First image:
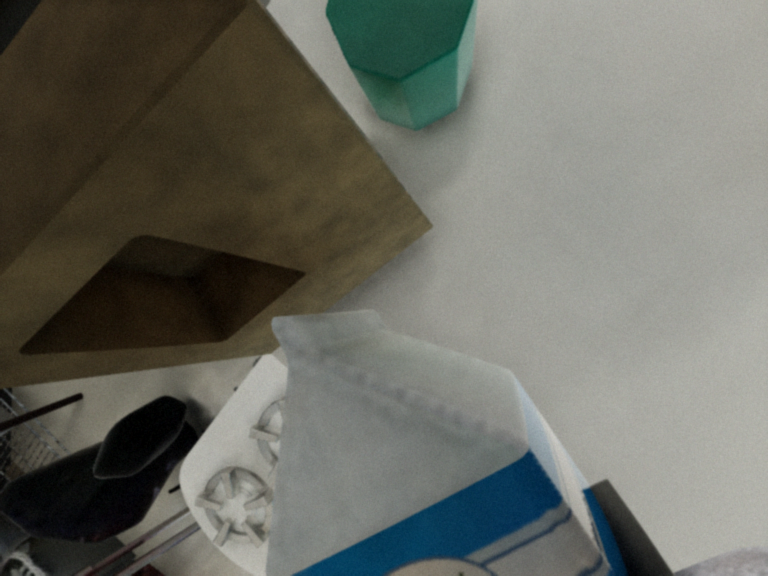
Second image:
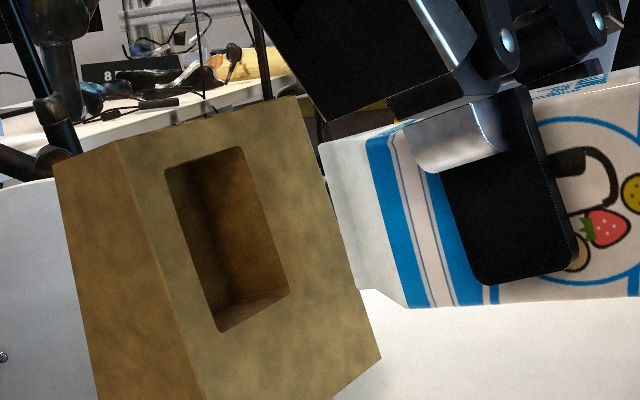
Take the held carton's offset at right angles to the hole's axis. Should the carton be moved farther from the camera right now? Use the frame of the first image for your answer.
Yes
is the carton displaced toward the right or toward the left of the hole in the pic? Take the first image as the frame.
toward the right
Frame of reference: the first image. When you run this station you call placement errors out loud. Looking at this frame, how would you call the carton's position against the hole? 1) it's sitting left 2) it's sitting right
2
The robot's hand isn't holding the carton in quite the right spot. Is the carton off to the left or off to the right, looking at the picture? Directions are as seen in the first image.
It's off to the right.
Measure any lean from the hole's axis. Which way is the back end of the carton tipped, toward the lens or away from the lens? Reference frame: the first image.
Away from the lens
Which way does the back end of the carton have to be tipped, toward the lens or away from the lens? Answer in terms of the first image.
Toward the lens
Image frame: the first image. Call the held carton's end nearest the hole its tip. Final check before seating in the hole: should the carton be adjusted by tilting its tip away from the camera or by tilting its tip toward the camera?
It should be adjusted by tilting its tip 4.4° away from the camera.
